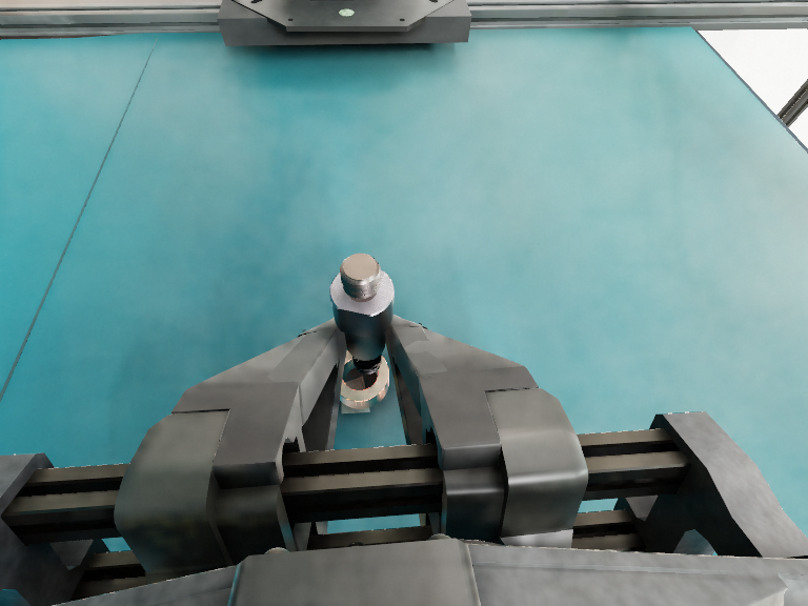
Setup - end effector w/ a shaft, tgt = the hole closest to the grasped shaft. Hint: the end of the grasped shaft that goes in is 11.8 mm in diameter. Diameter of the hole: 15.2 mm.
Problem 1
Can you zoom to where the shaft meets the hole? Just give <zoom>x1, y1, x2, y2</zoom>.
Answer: <zoom>320, 290, 430, 400</zoom>
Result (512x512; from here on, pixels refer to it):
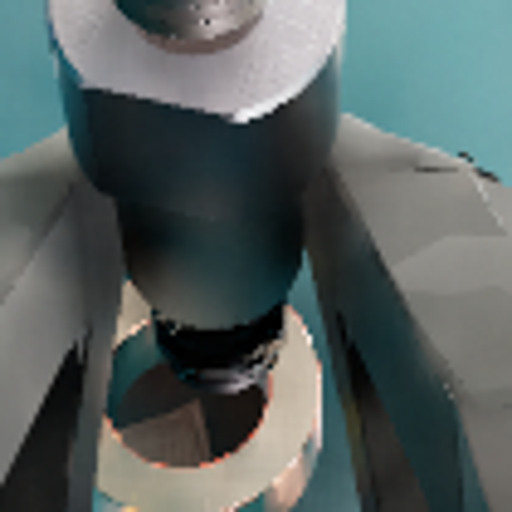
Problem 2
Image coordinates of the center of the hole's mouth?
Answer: (186, 387)
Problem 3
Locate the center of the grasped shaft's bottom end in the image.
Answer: (223, 340)
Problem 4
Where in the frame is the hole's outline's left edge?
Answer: (103, 400)
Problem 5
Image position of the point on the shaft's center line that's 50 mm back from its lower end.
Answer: (199, 39)
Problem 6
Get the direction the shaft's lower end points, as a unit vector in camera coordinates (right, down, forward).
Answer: [-0.04, 0.53, 0.84]
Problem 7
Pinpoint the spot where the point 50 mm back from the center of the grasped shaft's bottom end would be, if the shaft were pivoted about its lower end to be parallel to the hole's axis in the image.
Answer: (191, 38)
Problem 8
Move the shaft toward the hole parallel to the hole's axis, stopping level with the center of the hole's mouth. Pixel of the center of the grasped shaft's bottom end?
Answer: (226, 366)
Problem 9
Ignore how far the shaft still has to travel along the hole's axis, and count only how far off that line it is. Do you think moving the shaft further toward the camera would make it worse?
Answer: No
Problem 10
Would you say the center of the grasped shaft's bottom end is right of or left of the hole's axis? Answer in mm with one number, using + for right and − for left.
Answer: 3.9
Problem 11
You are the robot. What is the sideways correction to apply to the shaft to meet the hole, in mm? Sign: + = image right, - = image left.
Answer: -3.9 mm
